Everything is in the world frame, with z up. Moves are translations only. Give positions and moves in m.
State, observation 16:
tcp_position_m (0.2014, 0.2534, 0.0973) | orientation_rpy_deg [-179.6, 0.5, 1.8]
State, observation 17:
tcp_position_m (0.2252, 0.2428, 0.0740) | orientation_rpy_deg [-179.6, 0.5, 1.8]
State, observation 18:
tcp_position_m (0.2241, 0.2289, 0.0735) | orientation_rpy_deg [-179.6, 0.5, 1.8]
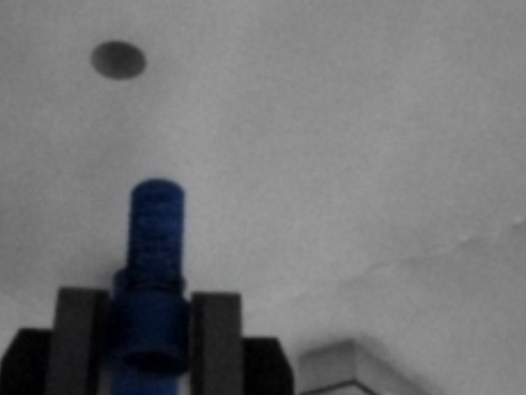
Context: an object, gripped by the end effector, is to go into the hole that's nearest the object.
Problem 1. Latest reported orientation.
[-179.6, 0.5, 1.8]
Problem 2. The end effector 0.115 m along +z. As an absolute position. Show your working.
Now at (0.2241, 0.2289, 0.0735)
Move by (0.0000, 0.0000, 0.1150)
x: 0.2241 + 0.0000 = 0.2241
y: 0.2289 + 0.0000 = 0.2289
z: 0.0735 + 0.1150 = 0.1885
Answer: (0.2241, 0.2289, 0.1885)
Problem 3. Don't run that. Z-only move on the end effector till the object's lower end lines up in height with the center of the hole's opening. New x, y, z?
(0.2241, 0.2289, 0.0495)
